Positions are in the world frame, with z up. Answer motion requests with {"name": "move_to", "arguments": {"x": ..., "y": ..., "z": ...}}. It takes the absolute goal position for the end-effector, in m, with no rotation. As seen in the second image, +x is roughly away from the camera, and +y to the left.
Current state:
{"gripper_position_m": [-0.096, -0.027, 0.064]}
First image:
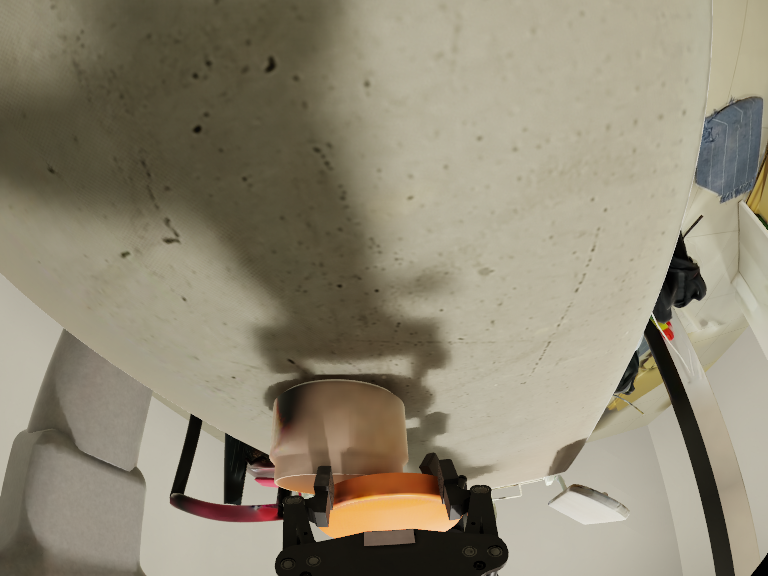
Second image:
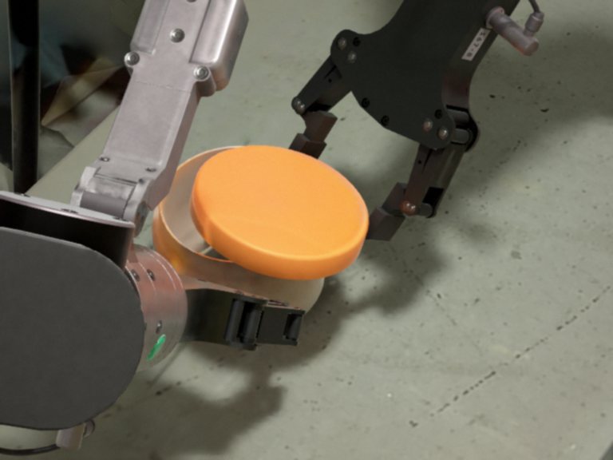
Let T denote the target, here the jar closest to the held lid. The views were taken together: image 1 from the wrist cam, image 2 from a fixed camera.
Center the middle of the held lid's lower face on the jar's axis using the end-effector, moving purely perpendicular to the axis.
{"name": "move_to", "arguments": {"x": -0.072, "y": -0.007, "z": 0.064}}
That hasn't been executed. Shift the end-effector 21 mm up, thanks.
{"name": "move_to", "arguments": {"x": -0.096, "y": -0.027, "z": 0.085}}
